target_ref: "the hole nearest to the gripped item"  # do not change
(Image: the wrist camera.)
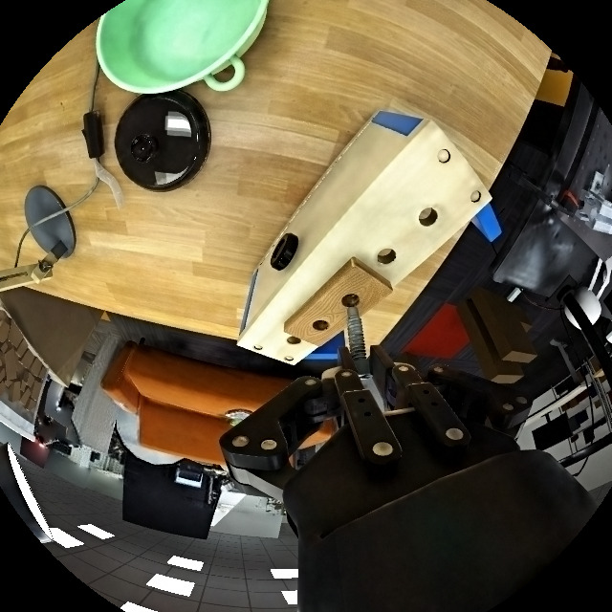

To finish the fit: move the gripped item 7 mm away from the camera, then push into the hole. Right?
Not yet. That move goes the wrong way. Tilt the gripped item's rear end 13.4 degrees toward the camera, pivoting on its leading end. Move the gripped item 7 mm toward the camera. Then slide it straight in.
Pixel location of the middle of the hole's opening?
[350, 300]
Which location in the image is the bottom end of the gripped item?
[352, 308]
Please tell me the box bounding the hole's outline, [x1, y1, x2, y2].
[341, 294, 359, 306]
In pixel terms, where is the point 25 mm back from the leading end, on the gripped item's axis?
[356, 339]
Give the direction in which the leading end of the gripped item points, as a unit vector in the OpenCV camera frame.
[-0.03, -0.87, 0.50]
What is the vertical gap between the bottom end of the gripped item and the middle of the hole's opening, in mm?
2
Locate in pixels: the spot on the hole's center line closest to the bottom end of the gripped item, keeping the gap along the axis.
[351, 303]
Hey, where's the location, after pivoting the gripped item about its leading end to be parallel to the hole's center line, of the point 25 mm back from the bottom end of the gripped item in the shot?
[356, 336]
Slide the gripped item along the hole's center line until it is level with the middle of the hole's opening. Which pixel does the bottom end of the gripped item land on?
[351, 306]
